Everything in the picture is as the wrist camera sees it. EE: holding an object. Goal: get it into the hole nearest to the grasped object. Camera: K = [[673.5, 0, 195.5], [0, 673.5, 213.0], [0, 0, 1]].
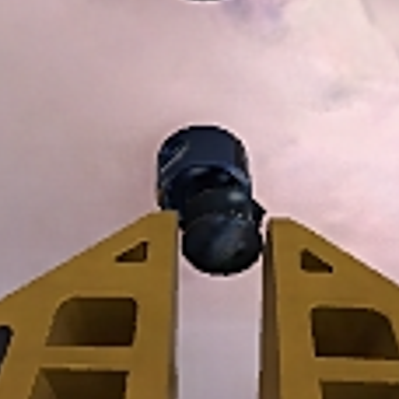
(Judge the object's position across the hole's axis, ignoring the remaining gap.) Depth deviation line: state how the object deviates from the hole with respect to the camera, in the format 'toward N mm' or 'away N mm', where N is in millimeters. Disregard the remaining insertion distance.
away 2 mm
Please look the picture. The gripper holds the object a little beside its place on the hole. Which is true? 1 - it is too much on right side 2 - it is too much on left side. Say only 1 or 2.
1
